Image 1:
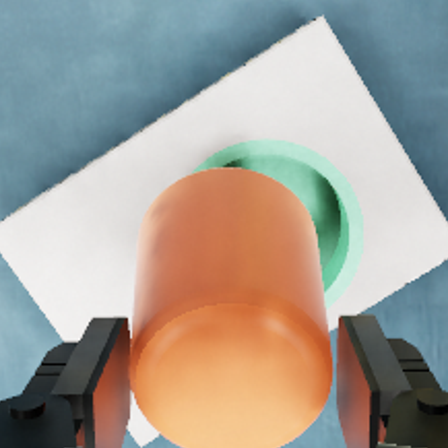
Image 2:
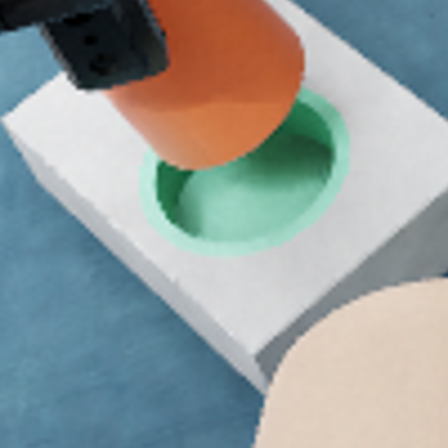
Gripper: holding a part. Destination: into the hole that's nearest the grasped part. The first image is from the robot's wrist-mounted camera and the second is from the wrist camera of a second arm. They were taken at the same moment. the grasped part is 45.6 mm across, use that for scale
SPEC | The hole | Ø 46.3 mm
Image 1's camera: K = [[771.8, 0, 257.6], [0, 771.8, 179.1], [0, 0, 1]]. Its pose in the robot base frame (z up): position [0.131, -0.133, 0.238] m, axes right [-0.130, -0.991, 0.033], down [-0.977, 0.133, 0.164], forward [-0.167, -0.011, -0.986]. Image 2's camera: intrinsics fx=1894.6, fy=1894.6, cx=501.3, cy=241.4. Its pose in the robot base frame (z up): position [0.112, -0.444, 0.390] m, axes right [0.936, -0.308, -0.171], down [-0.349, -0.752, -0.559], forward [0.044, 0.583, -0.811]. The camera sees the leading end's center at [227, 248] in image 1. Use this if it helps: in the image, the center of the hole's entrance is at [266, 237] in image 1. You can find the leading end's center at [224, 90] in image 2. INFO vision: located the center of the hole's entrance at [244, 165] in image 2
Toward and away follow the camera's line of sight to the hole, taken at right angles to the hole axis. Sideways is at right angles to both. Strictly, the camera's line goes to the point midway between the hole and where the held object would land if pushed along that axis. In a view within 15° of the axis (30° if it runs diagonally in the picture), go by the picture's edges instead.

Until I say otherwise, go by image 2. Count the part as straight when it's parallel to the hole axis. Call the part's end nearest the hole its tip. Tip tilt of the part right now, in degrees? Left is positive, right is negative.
-14°
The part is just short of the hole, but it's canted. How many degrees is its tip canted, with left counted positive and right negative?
-14°
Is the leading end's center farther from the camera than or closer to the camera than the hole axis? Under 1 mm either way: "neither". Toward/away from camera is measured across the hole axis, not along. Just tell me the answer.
farther
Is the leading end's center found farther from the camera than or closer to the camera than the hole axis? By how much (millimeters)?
10.1 mm farther
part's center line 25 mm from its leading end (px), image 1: [226, 303]
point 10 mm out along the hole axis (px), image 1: [267, 246]
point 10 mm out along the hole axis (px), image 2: [232, 141]
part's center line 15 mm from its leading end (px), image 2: [191, 56]
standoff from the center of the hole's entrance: 17.1 mm
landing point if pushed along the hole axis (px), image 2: [244, 132]
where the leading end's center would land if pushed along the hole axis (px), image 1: [227, 233]
